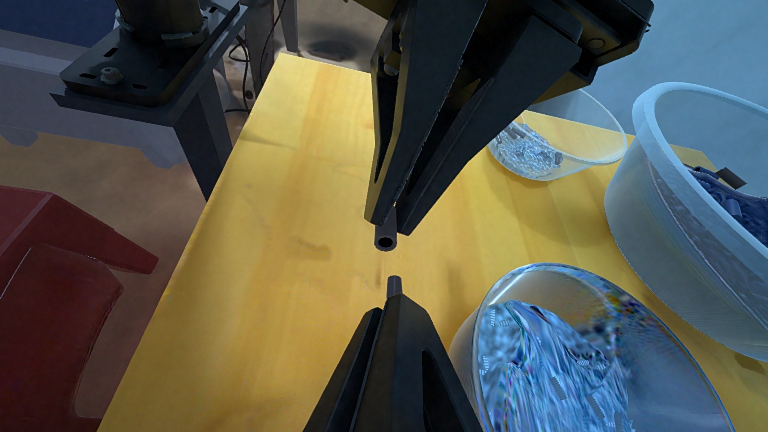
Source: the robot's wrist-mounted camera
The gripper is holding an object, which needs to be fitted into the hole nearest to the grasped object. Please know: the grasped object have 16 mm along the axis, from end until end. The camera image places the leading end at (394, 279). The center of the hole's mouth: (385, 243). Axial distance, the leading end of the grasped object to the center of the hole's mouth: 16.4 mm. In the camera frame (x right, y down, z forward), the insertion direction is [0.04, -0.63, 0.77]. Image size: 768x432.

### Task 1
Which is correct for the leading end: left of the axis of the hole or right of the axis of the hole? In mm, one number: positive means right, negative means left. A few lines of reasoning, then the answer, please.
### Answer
Leading end at (394, 279), hole at (385, 243)
Gap along the axis ≈ 16.4 mm
Pushed straight in, it lands at (394, 243)
Its miss has a component of 9.2 px right
Scale that way ≈ 2.71 px/mm
Offset = 9.2 / 2.71 = 3.4 mm
Final answer: 3.4

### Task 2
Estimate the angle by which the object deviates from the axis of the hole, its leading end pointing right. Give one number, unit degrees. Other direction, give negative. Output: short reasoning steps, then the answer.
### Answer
Leading end at (394, 279)
10 mm back along its center line: (394, 307)
If it were straight, that would be at (394, 305)
The difference has a component of 0.8 px right
At about 3.33 px/mm, that's 0.8 / 3.33 = 0.2 mm
Its rear end leans asin(0.2 / 10) = 1° that way, so its leading end points left
Final answer: -1

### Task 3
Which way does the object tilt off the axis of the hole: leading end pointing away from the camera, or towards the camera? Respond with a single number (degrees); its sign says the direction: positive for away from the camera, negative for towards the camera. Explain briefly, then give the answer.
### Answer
If it were straight, the object would be seen about 51° from end-on
It's seen about 56° from end-on
Its rear end leans 56 - 51 = 5° away from the camera, so its leading end points towards the camera
Final answer: -5

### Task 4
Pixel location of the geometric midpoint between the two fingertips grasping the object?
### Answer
(394, 310)

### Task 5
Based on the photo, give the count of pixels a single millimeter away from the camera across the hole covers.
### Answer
1.9

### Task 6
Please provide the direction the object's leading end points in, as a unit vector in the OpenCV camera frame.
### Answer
[0.01, -0.70, 0.72]
